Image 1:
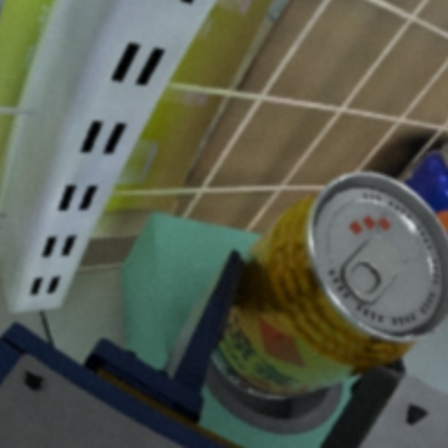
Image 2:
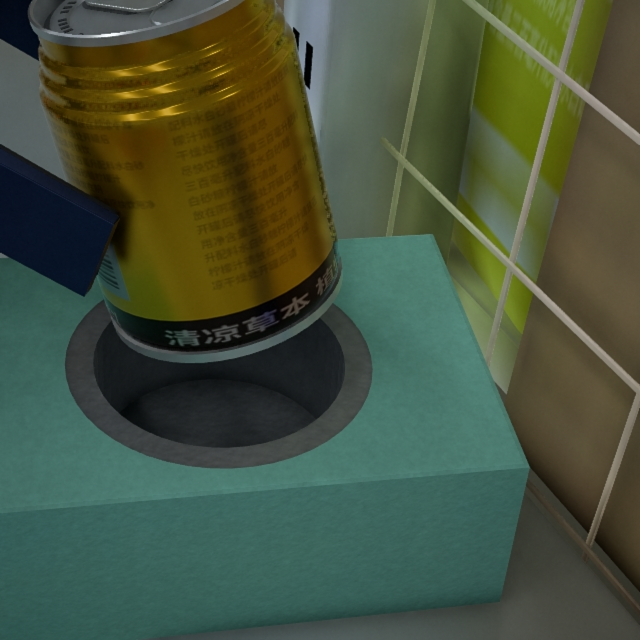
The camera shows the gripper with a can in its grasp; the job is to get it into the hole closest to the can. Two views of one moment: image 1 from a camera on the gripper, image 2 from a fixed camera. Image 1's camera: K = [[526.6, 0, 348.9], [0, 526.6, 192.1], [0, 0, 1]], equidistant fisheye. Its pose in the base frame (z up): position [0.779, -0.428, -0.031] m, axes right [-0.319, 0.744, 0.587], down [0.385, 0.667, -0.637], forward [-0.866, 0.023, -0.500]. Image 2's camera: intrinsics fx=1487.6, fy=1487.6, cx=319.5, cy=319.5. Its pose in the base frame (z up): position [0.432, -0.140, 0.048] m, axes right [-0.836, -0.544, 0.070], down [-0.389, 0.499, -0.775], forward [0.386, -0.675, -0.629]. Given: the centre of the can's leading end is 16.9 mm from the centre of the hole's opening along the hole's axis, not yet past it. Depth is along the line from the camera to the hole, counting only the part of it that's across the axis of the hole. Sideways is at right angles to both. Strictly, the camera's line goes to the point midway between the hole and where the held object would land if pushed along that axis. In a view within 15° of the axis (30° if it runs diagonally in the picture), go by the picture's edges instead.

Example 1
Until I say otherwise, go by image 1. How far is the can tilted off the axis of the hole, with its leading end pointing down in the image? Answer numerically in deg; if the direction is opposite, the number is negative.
-6

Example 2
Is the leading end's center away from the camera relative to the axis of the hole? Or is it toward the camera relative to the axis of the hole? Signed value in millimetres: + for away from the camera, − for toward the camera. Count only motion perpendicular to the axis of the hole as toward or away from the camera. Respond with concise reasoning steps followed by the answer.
Image 1: leading end at (271, 328), hole at (271, 351)
Image 2: leading end at (227, 292), hole at (220, 360)
Let g be the gap along the axis, d the offset away from image 1's camera, and s the offset downward in image 1
s ≈ -7.7 mm
In image 1 it looks 7.2 mm out along the axis: 0.67 g + 0.75 d + 0.02 s = 7.2
In image 2 it looks 18.8 mm out along the axis: 0.76 g - 0.44 d - 0.48 s = 18.8
Solving: g = 16.8 mm, d = -5.2 mm
So: -5.2

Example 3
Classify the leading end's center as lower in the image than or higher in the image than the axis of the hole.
Higher

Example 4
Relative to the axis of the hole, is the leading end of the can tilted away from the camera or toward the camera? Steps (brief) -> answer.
Leading end at (271, 328)
50 mm back along its center line: (326, 293)
If it were straight, that would be at (334, 267)
The difference has a component of 19.8 px toward the camera
At about 1.61 px/mm, that's 19.8 / 1.61 = 12.3 mm
Its tail end leans asin(12.3 / 50) = 14° that way, so its leading end points away from the camera
So: Away

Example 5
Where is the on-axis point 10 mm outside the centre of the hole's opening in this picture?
(281, 342)

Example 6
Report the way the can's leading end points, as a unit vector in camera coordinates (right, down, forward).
[-0.53, 0.47, 0.70]

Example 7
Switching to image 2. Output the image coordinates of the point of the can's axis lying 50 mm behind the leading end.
(185, 132)

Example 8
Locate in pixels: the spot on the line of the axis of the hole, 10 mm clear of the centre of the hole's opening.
(221, 332)

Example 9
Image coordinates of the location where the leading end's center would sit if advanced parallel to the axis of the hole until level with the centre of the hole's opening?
(225, 339)

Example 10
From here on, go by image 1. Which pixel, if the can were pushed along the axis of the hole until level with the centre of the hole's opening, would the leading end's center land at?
(254, 345)
